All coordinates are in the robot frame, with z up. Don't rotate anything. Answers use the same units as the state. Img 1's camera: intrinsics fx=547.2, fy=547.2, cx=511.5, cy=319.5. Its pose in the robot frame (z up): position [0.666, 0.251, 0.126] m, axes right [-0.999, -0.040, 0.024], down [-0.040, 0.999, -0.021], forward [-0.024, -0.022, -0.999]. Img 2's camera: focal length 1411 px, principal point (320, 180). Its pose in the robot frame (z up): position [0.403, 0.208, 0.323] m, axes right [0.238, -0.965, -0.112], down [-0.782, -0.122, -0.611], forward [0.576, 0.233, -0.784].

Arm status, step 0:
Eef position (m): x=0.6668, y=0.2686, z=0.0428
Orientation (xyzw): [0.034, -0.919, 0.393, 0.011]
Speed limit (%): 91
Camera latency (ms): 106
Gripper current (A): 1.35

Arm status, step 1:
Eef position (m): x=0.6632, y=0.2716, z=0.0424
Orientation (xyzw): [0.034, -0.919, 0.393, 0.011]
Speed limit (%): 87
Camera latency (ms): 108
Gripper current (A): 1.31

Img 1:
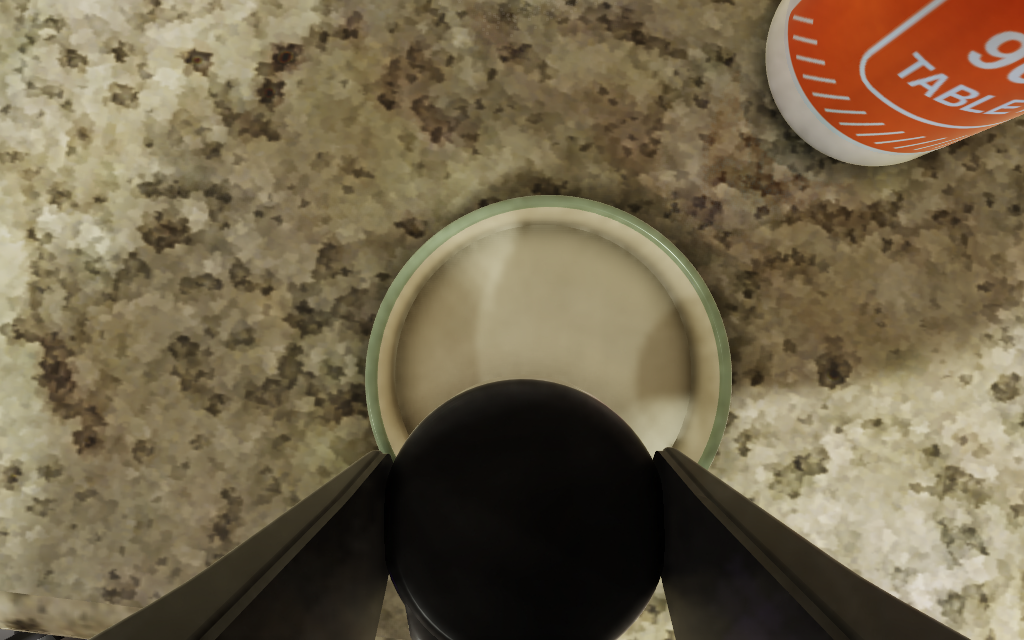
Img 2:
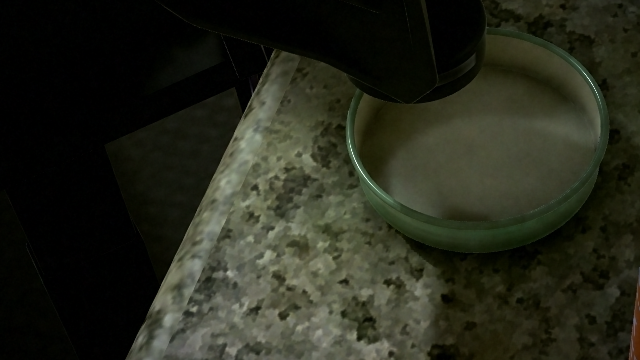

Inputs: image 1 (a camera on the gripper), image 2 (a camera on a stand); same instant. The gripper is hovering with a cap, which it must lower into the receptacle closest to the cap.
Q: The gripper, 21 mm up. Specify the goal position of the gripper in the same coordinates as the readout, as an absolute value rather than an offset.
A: x=0.6632, y=0.2716, z=0.0634

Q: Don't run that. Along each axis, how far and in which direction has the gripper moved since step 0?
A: x=-0.0036, y=0.0030, z=-0.0004

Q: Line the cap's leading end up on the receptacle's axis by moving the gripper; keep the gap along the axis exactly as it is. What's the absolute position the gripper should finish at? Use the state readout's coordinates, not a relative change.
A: x=0.6578, y=0.2535, z=0.0424
